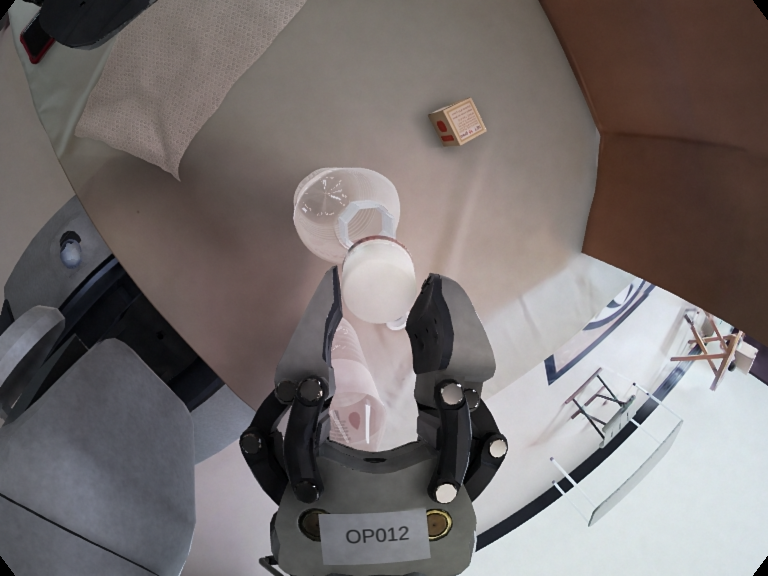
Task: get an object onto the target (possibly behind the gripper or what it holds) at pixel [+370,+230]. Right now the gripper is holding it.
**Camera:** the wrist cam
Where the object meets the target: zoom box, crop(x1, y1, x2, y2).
crop(300, 170, 480, 350)
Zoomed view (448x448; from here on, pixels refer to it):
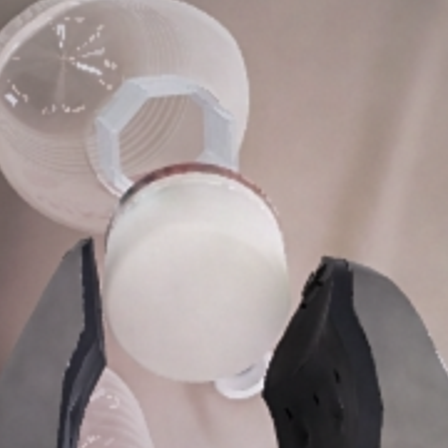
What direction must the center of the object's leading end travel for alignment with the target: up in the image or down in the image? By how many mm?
up, 15.6 mm
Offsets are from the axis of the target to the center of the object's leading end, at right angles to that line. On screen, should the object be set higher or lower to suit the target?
higher
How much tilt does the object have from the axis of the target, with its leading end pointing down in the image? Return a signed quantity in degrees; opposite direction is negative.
-8
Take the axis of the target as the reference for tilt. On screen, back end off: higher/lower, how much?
Lower, 8°
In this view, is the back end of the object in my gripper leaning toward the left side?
Yes
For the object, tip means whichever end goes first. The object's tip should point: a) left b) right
a
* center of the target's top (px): (175,150)
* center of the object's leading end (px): (194,246)
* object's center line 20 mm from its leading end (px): (195,303)
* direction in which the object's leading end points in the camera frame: [-0.03, -0.51, 0.86]
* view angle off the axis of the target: 18°
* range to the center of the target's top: 15.0 cm
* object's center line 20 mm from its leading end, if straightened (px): (228,284)
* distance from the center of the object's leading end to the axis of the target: 15.6 mm
